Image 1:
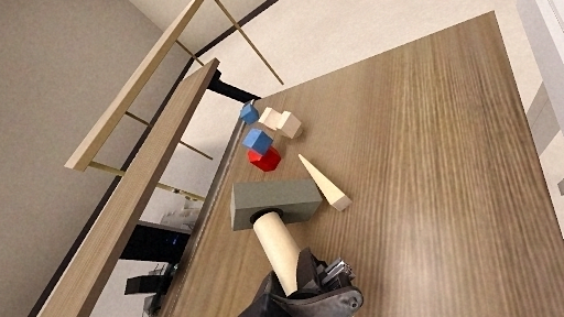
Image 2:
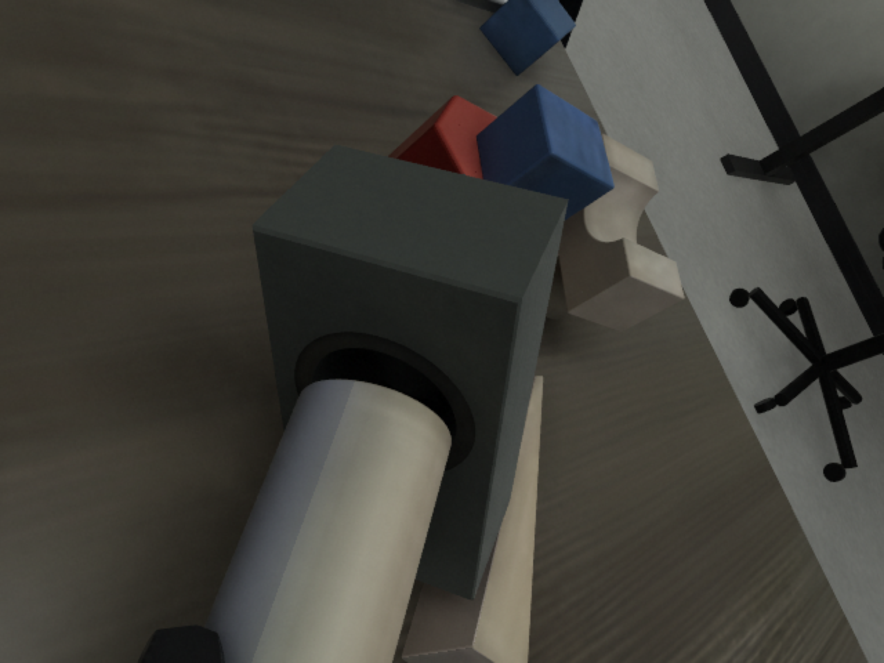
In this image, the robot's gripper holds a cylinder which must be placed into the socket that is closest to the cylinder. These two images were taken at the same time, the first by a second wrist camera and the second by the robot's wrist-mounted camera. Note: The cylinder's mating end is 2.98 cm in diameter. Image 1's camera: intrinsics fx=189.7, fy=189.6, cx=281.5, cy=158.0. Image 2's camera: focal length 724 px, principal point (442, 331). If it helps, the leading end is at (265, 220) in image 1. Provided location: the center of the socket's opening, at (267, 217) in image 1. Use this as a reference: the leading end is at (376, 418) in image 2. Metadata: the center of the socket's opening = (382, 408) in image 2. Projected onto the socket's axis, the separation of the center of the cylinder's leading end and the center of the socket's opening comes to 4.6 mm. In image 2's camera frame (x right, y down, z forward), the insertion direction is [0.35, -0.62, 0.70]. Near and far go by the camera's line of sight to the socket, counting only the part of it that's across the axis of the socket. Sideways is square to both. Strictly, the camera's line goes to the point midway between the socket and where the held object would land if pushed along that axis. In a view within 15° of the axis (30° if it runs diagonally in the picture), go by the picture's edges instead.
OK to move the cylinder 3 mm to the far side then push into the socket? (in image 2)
Not yet. Tilt the cylinder's tail end 11° left and 12° to the near side, pivoting on its leading end. Then make that move, and push it straight in.
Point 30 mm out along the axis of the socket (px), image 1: (272, 244)
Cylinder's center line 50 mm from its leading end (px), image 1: (290, 265)
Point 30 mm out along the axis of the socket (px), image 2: (307, 535)
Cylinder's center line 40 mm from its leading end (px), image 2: (299, 640)
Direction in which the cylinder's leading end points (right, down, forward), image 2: [0.25, -0.81, 0.53]
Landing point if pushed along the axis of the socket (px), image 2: (386, 401)
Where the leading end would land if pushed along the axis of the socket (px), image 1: (265, 217)
